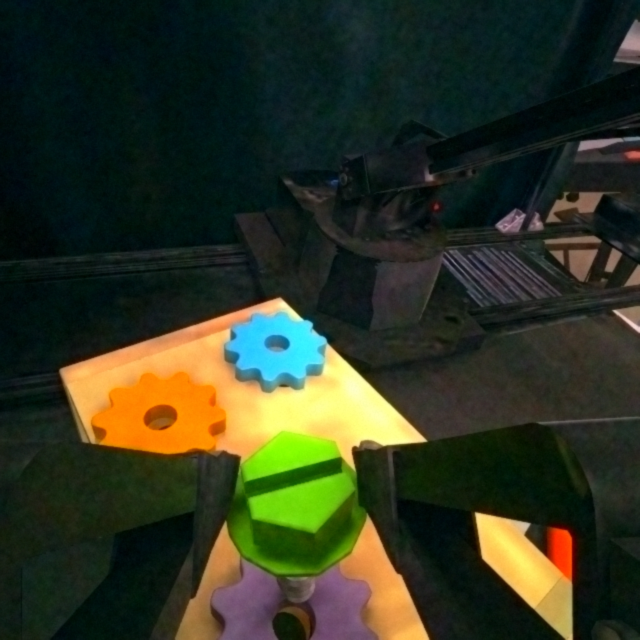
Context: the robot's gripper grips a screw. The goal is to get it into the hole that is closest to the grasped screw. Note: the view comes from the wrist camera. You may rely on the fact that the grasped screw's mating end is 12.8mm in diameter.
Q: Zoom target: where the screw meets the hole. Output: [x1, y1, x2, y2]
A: [180, 440, 380, 640]
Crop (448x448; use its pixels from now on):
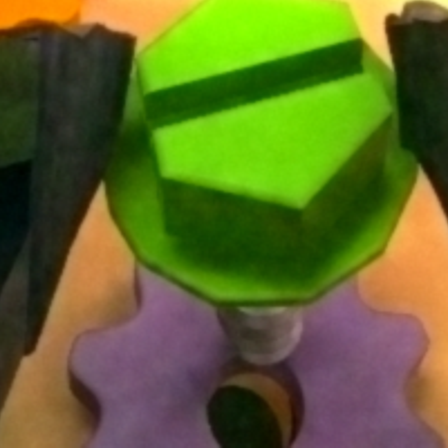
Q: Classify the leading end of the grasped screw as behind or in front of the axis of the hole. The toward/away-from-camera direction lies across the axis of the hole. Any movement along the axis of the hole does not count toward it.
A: behind
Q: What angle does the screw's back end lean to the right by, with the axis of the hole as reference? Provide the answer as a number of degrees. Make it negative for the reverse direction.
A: -5
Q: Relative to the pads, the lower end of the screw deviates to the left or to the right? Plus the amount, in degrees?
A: 1° left
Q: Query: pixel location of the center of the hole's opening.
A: x=255, y=405
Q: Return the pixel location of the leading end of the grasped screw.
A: x=263, y=322
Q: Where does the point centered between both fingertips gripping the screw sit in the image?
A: x=261, y=53
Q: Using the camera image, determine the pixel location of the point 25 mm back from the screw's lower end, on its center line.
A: x=264, y=239
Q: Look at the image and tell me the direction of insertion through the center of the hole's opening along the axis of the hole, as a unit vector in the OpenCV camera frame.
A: [-0.13, 0.77, 0.62]
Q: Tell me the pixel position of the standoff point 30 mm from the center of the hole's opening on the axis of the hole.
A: x=278, y=315
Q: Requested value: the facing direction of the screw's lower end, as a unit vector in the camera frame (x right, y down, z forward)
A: [-0.04, 0.78, 0.63]
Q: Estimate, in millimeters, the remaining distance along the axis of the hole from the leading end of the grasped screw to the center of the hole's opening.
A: 6 mm
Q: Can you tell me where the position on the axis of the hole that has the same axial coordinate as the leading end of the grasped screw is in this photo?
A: x=259, y=389
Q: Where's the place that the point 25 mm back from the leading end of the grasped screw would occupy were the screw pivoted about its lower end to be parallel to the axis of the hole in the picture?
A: x=282, y=240
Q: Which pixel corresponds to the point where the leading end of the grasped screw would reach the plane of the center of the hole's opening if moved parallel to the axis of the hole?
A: x=259, y=338
